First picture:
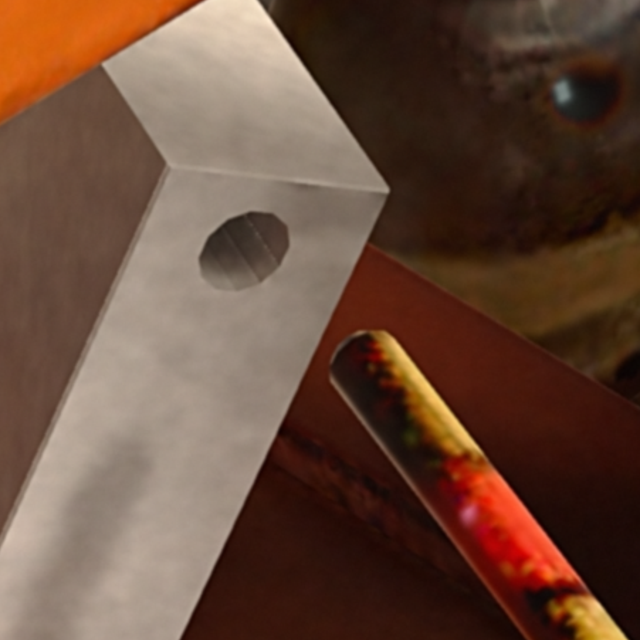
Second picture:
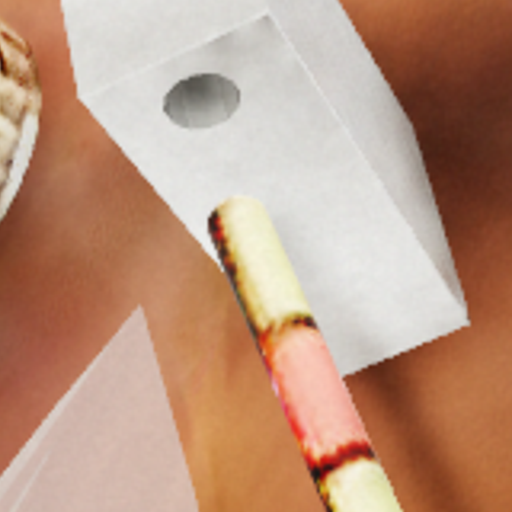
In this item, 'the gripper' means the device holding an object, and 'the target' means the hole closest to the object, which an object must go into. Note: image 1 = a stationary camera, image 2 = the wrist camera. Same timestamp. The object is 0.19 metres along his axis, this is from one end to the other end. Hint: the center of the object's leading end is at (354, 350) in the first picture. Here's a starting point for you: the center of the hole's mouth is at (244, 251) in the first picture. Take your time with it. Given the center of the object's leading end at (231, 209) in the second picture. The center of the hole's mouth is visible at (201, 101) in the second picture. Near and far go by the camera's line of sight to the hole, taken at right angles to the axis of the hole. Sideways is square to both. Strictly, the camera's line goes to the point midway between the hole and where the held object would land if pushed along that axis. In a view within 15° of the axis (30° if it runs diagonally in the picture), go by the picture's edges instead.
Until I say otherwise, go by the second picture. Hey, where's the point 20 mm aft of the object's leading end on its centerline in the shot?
(290, 343)
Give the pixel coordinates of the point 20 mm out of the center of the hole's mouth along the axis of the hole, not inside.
(230, 228)
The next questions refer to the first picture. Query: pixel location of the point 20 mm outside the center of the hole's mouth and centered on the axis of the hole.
(325, 374)
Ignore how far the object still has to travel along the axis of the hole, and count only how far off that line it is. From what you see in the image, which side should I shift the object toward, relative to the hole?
The left
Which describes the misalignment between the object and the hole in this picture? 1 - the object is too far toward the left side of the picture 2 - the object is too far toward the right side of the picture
2
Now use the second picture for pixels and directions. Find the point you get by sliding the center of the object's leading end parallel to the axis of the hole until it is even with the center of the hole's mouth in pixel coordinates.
(202, 80)
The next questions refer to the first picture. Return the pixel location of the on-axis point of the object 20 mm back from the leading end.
(461, 488)
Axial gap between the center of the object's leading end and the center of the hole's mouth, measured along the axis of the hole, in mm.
20.3 mm
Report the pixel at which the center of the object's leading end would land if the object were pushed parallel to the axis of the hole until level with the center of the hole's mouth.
(271, 226)
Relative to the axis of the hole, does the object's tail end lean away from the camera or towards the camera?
Away
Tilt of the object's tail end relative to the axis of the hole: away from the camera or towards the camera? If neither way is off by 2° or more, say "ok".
Away
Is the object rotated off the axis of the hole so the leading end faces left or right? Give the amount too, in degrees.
3° left
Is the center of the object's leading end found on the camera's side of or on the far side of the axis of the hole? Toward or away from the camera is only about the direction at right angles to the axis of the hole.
Camera's side
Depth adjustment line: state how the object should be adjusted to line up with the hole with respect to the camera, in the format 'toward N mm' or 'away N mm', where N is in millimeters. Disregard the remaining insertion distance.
away 0.8 mm
